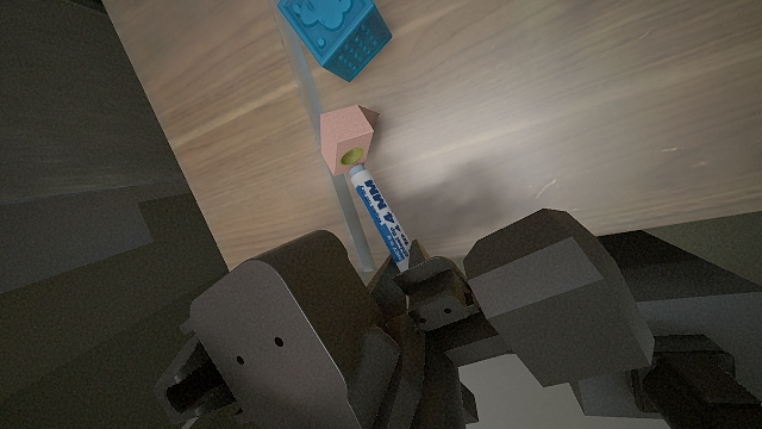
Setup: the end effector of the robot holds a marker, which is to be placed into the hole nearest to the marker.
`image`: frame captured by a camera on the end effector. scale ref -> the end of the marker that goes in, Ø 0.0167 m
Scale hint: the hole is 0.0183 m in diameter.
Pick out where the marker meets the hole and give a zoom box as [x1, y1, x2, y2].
[310, 120, 430, 240]
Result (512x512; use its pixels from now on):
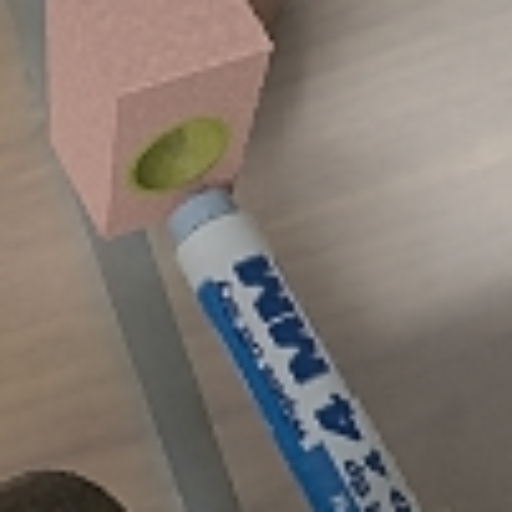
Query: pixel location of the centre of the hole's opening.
(179, 157)
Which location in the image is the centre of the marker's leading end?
(189, 194)
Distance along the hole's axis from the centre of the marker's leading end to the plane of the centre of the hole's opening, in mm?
1.5 mm
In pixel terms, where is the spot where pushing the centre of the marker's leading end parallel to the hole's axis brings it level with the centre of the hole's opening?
(186, 187)
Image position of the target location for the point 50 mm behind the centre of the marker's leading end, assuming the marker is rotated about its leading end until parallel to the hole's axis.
(317, 415)
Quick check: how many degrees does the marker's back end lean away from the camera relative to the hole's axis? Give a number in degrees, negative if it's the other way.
5
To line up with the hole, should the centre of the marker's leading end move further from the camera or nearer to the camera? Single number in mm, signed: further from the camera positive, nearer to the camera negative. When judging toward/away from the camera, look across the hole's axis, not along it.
-11.5
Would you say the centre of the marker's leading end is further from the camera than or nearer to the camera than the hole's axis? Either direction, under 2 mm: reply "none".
Further
